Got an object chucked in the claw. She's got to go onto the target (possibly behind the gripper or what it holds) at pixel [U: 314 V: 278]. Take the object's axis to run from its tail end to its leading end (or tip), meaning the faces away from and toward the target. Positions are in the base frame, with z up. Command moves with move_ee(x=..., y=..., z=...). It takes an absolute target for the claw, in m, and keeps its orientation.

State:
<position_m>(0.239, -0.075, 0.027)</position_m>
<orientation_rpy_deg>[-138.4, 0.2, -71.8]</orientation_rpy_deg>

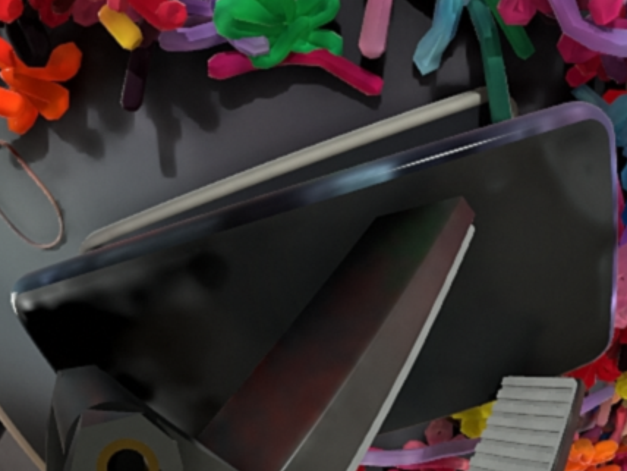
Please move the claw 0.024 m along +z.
move_ee(x=0.239, y=-0.075, z=0.051)
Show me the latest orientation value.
[-138.4, 0.2, -71.8]
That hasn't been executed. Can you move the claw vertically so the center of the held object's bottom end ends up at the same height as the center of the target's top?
move_ee(x=0.239, y=-0.075, z=-0.009)
